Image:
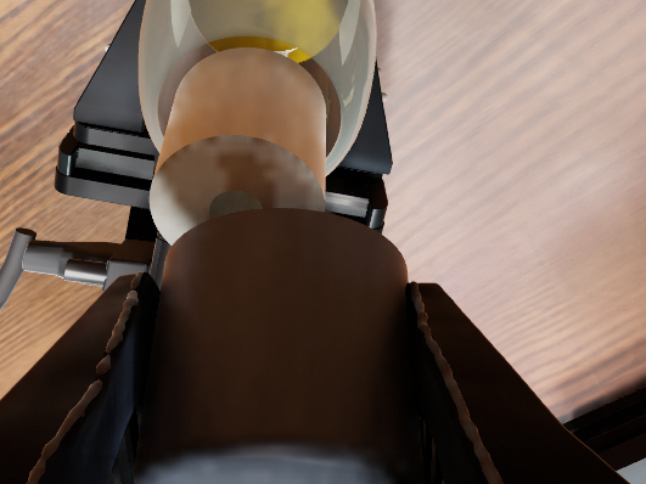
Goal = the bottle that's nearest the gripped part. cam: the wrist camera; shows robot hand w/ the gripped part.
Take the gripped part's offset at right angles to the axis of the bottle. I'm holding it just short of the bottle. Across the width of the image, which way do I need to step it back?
To the left.

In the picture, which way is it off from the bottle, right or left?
right

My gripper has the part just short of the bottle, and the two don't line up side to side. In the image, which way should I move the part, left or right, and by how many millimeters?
Left, 7.7 mm

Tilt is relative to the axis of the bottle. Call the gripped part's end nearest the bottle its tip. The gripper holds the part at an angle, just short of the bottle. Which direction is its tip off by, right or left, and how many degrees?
Left, 2 degrees

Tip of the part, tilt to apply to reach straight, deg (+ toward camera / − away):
-15°
